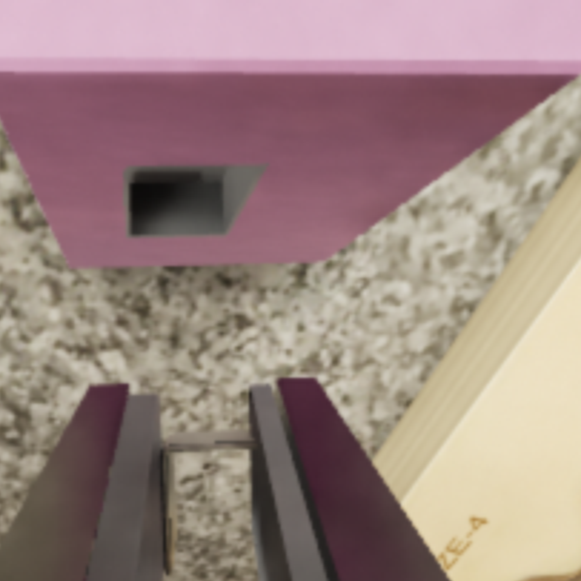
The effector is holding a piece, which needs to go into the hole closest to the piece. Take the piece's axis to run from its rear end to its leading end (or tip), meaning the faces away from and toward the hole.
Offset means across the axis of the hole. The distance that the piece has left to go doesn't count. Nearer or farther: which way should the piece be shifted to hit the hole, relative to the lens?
Farther
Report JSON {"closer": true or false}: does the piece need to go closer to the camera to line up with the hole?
{"closer": false}
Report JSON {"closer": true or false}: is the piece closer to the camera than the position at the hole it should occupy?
{"closer": true}
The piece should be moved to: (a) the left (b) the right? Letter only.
a
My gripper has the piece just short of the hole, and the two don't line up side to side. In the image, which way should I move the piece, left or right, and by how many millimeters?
Left, 1.3 mm
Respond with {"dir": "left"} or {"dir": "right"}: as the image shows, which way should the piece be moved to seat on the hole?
{"dir": "left"}
